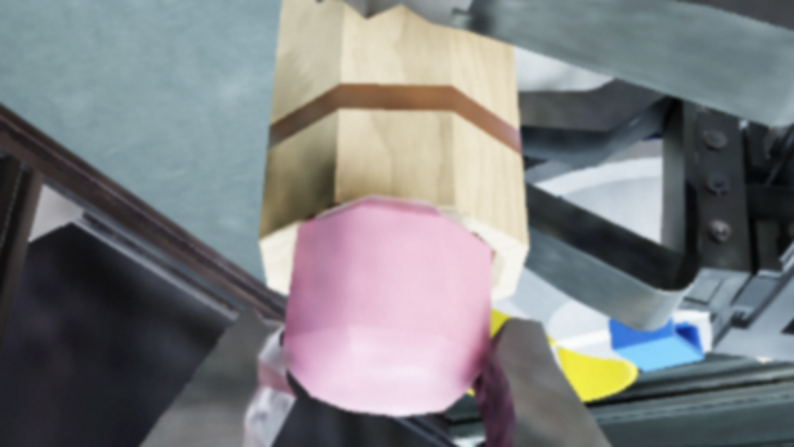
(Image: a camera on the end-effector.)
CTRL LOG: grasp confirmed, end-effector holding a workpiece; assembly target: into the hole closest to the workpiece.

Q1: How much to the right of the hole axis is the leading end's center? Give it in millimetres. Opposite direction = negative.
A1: 0.3
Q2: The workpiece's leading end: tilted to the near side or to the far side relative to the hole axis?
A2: Near side
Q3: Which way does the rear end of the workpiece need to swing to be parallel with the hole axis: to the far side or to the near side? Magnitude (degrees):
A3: Near side, 2.5 deg
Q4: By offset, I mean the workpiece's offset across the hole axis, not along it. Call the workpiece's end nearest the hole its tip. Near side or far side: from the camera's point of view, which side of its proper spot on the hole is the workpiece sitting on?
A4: Near side
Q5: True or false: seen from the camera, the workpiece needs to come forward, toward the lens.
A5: False
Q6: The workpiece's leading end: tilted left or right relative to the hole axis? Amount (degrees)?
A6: Right, 3.5 deg
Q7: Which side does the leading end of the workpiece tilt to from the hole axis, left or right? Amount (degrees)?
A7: Right, 3.5 deg
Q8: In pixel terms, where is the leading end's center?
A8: (392, 226)
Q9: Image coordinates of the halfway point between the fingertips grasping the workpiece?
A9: (389, 326)
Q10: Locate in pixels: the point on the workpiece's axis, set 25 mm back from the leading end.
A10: (380, 396)
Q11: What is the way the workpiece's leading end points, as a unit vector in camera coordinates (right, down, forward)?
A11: [0.10, -0.86, 0.50]
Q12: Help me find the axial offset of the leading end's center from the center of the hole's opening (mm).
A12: 2.0 mm
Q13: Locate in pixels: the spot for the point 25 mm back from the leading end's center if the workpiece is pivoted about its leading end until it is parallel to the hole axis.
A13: (391, 394)
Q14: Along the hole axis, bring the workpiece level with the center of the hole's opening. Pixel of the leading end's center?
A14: (392, 214)
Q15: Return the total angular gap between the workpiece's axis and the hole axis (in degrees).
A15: 4.3 deg
